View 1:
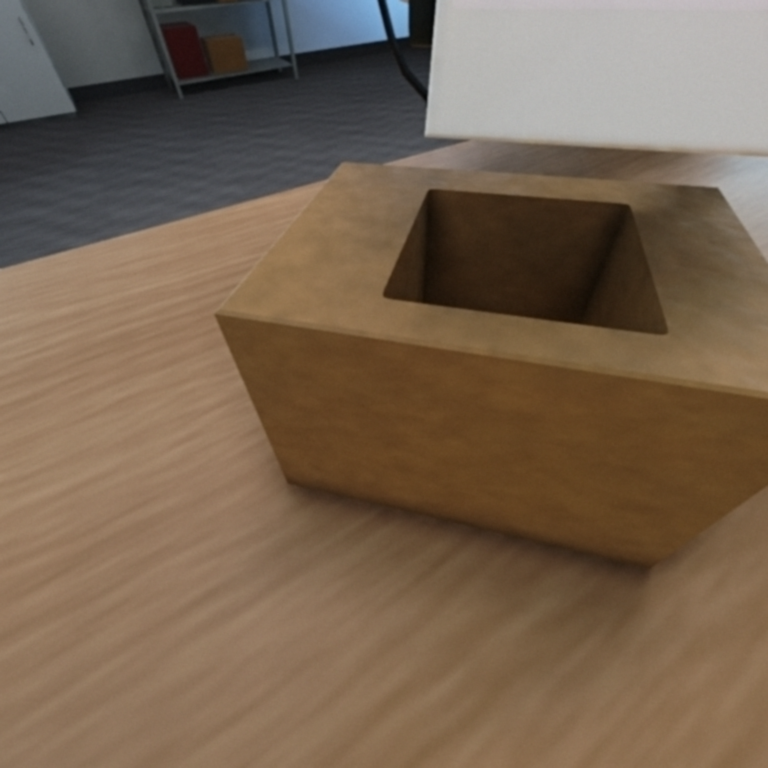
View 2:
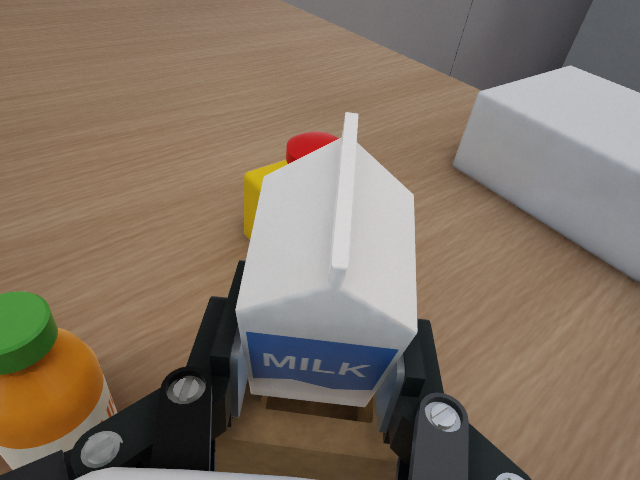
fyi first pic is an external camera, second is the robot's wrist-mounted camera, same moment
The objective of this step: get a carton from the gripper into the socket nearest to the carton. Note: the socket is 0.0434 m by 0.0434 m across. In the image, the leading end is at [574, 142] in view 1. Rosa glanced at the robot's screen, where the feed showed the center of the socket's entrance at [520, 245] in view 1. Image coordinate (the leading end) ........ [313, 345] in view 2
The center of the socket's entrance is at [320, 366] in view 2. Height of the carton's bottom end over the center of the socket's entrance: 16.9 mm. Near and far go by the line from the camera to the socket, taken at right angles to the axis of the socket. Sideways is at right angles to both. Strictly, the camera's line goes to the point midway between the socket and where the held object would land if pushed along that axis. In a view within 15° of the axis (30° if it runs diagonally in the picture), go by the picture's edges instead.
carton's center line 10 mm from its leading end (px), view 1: [594, 62]
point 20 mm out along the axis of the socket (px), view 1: [550, 123]
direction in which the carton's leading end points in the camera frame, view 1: [-0.04, 0.84, 0.55]
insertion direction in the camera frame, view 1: [0.03, 0.67, 0.75]
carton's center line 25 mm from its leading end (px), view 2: [318, 320]
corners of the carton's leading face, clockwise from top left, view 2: [268, 290], [369, 302], [365, 408], [250, 394]
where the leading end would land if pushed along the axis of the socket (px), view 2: [309, 370]
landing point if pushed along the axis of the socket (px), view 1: [545, 240]
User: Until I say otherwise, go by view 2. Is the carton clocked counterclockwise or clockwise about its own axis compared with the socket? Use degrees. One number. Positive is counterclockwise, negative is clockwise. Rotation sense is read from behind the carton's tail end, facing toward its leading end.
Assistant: +1
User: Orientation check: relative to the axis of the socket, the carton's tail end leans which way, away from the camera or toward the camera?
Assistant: toward
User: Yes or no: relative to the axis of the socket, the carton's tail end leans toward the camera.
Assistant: yes
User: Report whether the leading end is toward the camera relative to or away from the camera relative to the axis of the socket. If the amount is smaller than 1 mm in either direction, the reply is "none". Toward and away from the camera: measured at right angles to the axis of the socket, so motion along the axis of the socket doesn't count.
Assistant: toward
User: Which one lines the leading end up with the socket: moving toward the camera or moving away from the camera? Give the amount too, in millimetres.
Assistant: 2.8 mm away
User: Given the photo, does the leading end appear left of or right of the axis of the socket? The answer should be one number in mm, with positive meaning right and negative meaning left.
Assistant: -4.3
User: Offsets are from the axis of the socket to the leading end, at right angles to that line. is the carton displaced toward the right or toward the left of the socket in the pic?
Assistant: toward the left
